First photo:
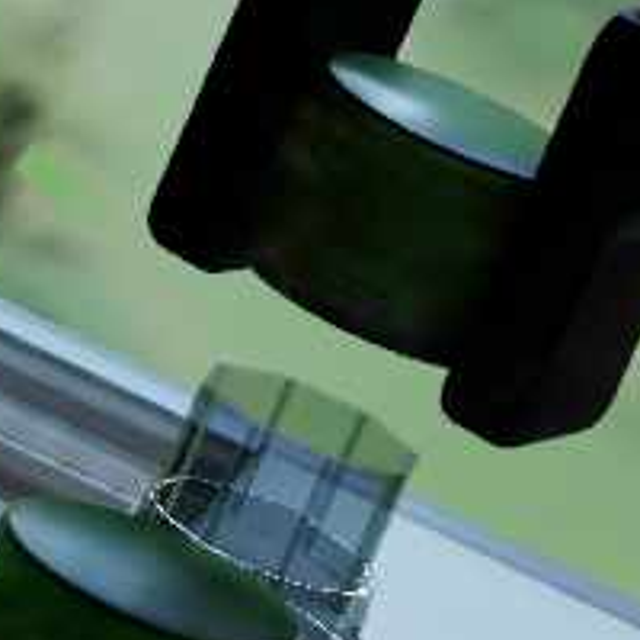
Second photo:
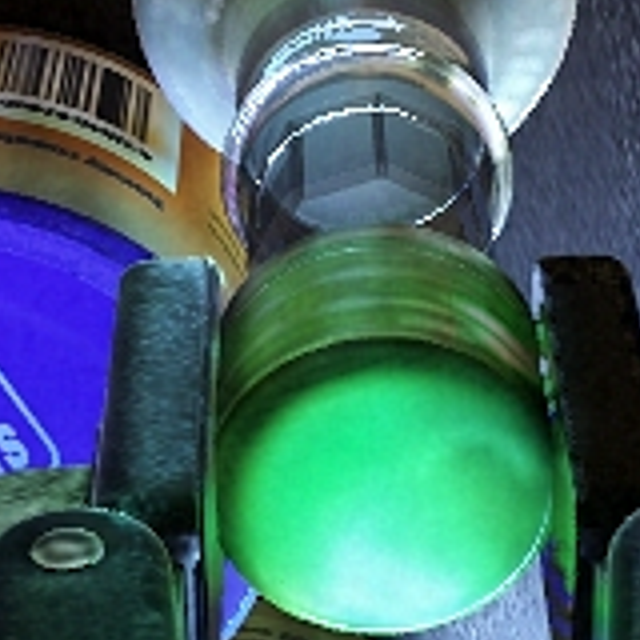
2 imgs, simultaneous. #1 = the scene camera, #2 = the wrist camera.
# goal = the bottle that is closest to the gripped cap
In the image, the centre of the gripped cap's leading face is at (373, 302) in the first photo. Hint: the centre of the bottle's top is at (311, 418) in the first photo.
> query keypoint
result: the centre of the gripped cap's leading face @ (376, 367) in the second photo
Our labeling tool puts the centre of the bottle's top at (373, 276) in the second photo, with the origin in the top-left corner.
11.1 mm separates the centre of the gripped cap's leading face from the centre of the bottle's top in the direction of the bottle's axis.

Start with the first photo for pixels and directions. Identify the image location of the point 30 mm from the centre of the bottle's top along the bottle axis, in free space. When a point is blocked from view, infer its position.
(449, 103)
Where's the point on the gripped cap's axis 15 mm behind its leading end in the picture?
(443, 145)
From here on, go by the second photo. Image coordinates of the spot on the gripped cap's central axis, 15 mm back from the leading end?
(381, 472)
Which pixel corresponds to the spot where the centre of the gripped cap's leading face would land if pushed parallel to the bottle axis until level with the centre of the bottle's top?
(372, 298)
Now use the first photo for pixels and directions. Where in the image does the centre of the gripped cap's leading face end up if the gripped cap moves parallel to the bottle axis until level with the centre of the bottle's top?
(322, 417)
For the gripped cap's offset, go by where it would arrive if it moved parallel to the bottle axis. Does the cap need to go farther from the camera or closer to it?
Closer to the camera, by 1.8 mm.
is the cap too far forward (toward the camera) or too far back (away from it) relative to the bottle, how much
too far back, 1.8 mm
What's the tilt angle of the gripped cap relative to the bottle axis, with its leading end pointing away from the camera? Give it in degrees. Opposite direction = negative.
0
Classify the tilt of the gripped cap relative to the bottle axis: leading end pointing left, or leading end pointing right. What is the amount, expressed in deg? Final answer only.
left, 1°
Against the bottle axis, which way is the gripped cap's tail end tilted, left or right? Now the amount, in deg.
right, 1°
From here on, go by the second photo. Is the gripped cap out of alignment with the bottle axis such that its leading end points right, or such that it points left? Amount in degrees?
right, 1°
